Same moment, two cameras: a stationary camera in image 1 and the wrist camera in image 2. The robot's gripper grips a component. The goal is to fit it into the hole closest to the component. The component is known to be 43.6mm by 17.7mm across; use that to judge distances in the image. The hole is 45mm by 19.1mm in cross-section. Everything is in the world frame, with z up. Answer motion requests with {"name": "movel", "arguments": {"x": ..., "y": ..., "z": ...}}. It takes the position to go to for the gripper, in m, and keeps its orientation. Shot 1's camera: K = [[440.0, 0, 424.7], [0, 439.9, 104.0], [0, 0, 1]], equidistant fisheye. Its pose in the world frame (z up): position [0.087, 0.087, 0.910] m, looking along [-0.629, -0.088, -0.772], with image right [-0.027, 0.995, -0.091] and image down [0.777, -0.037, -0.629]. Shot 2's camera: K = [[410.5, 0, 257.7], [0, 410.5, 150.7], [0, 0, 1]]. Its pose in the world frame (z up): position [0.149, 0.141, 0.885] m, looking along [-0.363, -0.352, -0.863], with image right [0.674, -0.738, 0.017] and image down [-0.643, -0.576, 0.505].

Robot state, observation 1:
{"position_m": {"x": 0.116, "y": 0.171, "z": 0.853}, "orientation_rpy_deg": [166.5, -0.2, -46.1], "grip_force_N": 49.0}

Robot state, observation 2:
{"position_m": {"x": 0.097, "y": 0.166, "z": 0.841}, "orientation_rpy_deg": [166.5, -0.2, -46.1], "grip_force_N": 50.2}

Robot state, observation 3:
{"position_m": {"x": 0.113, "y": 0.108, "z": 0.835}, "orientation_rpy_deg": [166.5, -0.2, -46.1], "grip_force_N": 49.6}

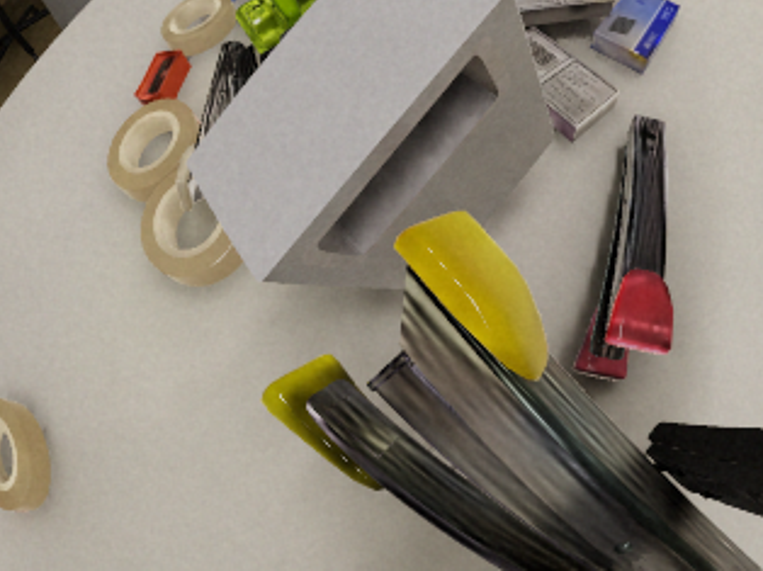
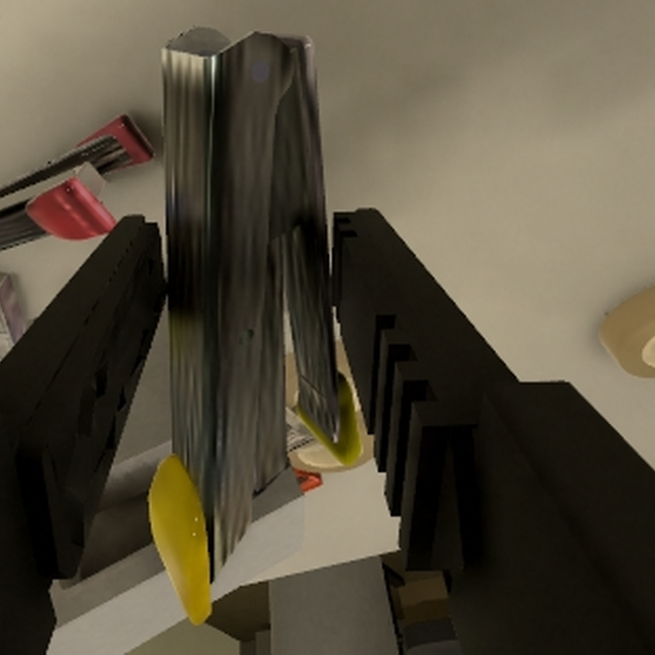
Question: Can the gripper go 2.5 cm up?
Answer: {"name": "movel", "arguments": {"x": 0.113, "y": 0.108, "z": 0.860}}

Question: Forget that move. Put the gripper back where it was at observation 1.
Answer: {"name": "movel", "arguments": {"x": 0.116, "y": 0.171, "z": 0.853}}

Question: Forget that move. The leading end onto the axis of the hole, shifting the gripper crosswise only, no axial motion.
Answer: {"name": "movel", "arguments": {"x": 0.095, "y": 0.126, "z": 0.828}}
